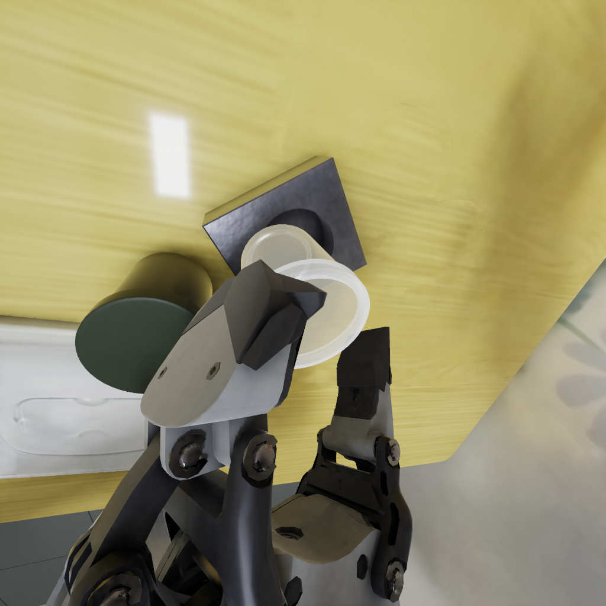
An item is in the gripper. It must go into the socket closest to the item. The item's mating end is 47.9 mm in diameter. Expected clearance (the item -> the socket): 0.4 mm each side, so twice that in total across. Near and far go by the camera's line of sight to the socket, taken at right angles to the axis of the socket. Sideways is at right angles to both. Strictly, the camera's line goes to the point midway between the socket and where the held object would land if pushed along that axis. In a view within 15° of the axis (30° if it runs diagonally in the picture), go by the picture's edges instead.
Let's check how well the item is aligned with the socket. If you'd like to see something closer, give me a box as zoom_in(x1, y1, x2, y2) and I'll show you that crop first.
zoom_in(150, 140, 370, 360)
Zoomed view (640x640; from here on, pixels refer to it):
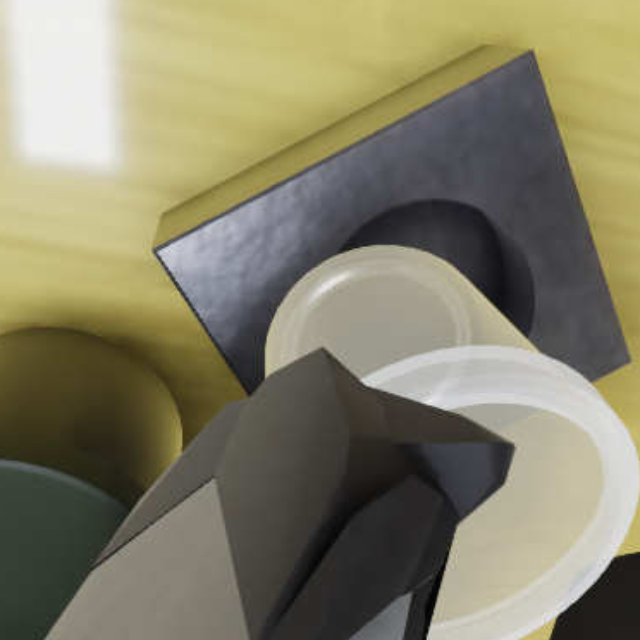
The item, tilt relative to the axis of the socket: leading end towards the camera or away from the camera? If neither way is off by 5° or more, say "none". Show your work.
If it were straight, the item would be seen about 23° from end-on
It's seen about 33° from end-on
Its rear end leans 33 - 23 = 10° away from the camera, so its leading end points towards the camera
Answer: towards
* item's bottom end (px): [376, 346]
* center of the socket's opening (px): [430, 314]
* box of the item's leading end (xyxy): [266, 241, 478, 434]
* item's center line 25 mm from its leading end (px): [407, 417]
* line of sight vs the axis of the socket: 23°
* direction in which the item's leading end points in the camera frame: [-0.29, -0.62, 0.73]
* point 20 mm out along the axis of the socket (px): [453, 346]
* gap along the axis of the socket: 14.9 mm
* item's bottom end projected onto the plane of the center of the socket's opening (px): [364, 322]
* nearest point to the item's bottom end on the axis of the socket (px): [446, 337]
